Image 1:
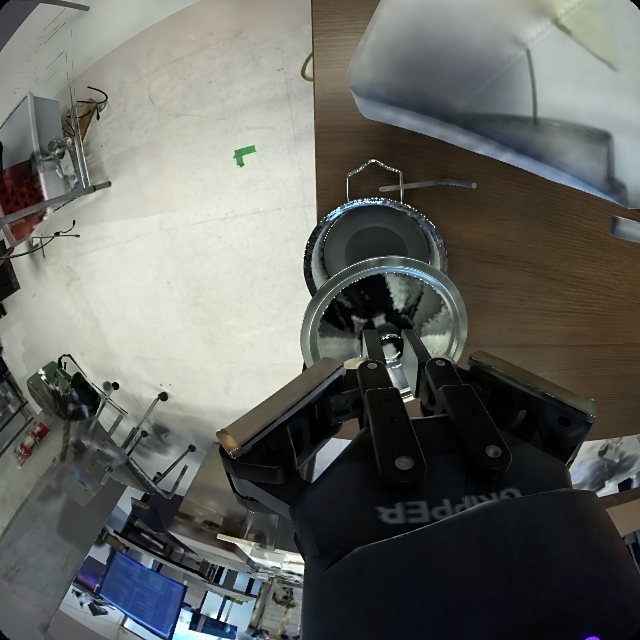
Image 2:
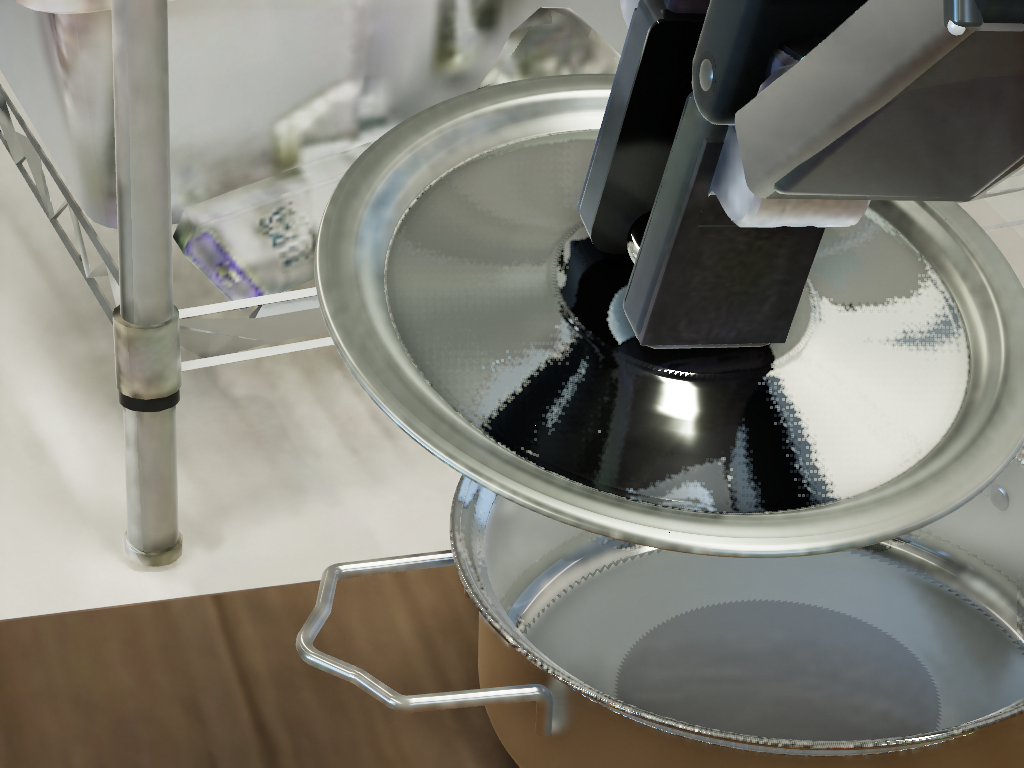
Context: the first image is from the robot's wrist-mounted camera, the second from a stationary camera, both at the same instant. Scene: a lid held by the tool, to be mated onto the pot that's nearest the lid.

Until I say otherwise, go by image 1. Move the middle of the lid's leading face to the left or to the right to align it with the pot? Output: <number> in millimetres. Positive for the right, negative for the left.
-7.9
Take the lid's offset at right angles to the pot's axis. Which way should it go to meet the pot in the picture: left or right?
Left
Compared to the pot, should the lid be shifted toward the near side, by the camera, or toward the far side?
Toward the near side, 23.3 mm.
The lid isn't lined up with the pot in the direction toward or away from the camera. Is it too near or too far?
Too far
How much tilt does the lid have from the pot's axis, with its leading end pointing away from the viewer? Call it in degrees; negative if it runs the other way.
5
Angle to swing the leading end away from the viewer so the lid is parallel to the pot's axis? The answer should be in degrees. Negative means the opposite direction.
-5
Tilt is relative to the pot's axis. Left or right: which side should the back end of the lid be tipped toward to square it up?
Left
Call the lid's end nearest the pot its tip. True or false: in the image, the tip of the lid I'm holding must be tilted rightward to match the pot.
True
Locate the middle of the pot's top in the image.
(375, 271)
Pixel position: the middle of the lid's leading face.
(386, 338)
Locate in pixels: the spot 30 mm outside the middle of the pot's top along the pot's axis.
(374, 290)
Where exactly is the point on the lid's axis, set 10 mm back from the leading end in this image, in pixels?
(389, 347)
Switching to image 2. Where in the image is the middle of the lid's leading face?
(678, 312)
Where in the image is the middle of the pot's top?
(792, 530)
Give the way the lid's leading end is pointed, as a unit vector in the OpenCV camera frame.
[-0.16, 0.75, 0.64]
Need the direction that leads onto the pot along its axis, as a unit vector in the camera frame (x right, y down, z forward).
[-0.03, 0.84, 0.54]
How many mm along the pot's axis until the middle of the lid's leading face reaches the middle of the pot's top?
45.3 mm
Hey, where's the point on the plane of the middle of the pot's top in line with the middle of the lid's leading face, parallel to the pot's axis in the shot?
(659, 586)
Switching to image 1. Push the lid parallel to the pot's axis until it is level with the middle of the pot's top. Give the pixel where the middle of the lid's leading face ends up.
(386, 302)
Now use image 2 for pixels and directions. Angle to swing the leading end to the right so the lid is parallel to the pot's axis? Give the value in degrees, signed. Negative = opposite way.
8
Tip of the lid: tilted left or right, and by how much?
Left by 8°
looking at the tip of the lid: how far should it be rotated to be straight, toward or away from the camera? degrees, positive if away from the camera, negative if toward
-7°
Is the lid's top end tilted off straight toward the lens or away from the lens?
Toward the lens, 7 degrees.
